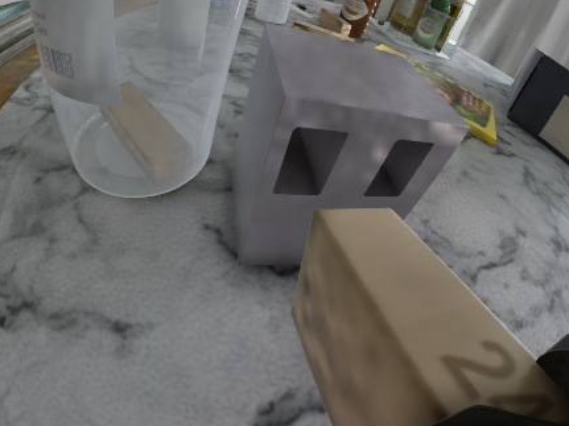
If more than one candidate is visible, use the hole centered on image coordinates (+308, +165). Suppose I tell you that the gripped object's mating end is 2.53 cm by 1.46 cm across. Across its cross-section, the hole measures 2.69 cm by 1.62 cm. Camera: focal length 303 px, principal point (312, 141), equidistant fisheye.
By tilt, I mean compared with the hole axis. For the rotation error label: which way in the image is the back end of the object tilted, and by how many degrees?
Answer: Right, 8°
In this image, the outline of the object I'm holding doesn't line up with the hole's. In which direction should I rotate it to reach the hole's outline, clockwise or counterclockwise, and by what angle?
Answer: Clockwise, 2°.
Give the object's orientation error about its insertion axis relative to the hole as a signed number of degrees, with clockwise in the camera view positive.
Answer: -2°
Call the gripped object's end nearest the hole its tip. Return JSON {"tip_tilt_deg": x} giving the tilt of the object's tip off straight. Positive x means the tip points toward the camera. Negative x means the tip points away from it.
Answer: {"tip_tilt_deg": -19}
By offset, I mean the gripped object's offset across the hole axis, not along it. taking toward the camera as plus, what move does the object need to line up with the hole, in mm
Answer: -14.0 mm
